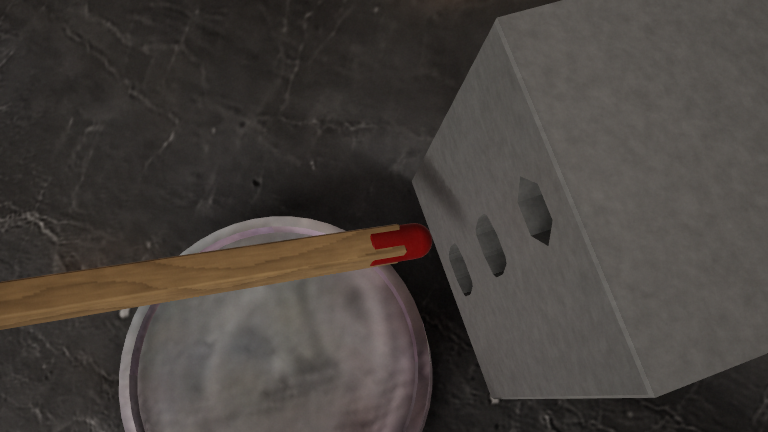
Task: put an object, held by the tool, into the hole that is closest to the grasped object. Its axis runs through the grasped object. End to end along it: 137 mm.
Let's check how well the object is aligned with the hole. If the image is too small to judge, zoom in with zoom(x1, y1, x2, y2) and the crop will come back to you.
zoom(230, 30, 540, 340)
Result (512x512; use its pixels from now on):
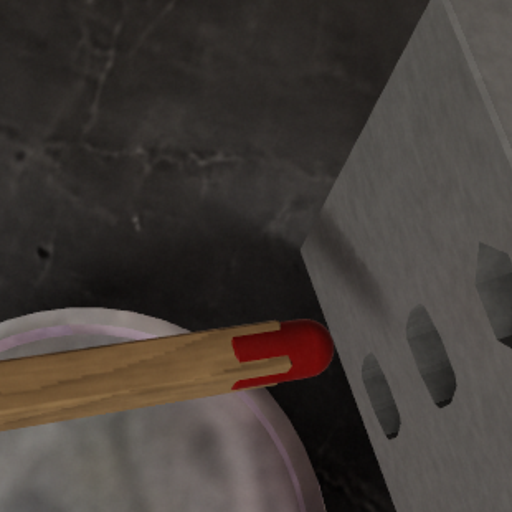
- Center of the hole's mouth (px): [430, 356]
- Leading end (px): [330, 344]
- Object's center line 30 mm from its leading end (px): [94, 381]
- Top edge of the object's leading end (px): [326, 320]
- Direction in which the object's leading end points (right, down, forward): [0.92, -0.13, 0.37]
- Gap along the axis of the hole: 10.6 mm
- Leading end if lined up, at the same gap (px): [349, 383]
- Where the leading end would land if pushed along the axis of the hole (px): [409, 318]
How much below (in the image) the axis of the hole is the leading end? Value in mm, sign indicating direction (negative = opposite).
-5.2
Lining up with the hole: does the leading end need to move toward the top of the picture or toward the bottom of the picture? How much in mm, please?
Down, 5.2 mm
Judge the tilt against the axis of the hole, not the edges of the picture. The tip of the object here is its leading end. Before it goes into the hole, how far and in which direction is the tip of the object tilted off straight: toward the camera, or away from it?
12° away from the camera
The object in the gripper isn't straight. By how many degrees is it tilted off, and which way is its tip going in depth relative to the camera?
12°, tip away from the camera
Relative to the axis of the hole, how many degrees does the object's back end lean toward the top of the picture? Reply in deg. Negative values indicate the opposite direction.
8
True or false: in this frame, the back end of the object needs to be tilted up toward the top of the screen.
False
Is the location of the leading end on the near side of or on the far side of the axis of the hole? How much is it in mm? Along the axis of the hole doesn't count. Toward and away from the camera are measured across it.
Far side, 2.7 mm
